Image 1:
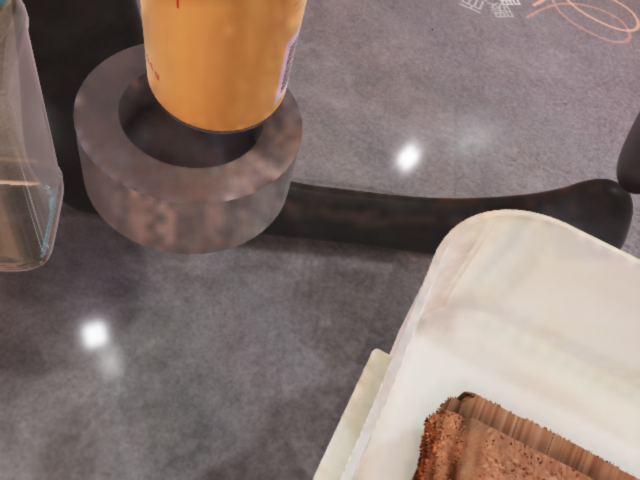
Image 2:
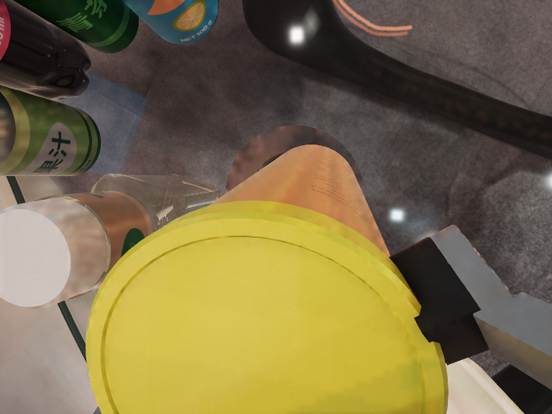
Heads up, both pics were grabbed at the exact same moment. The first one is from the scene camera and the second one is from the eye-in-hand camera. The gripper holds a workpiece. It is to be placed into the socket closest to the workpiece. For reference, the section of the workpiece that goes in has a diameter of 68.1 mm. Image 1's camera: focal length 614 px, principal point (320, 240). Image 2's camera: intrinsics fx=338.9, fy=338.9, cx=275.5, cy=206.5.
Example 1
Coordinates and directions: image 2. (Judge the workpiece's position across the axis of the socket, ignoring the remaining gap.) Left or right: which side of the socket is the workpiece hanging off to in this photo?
right
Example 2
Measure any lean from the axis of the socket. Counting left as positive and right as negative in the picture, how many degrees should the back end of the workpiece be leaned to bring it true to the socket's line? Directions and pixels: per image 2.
-4°
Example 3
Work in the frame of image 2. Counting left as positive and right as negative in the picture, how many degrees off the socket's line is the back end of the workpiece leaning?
4°
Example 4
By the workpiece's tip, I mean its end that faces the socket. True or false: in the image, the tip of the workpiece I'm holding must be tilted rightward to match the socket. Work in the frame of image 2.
False
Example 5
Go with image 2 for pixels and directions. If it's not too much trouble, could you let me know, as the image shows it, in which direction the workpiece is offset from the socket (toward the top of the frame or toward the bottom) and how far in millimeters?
Toward the top of the frame, 5.7 mm
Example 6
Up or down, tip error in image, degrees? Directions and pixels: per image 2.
Up 9°
